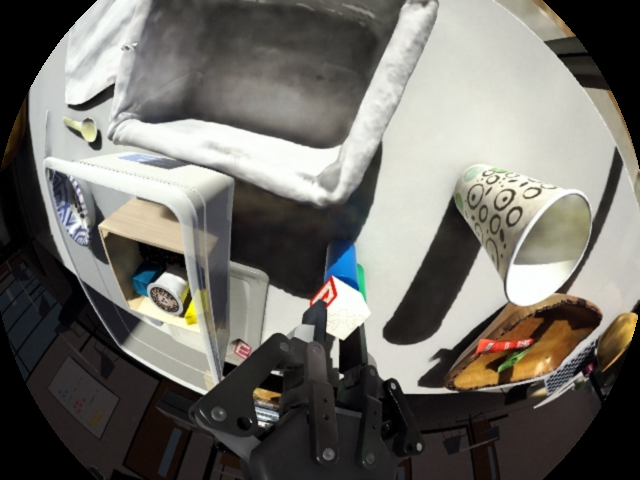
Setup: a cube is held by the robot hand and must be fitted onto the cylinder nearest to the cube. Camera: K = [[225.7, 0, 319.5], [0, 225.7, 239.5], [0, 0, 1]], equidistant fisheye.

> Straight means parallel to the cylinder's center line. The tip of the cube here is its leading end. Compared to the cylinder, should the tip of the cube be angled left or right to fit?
Right.
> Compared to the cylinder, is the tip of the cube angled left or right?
Left.
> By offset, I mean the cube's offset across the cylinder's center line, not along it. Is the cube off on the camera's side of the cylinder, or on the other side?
the other side
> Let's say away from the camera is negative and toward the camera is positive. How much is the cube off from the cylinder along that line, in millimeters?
-2.3 mm
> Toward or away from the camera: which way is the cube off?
Away from the camera
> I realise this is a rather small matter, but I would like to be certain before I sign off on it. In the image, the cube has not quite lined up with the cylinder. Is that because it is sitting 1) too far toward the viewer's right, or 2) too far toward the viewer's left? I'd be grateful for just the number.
2
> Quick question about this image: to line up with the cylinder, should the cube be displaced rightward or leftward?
It should be displaced rightward.
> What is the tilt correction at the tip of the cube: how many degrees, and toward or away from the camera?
13° toward the camera
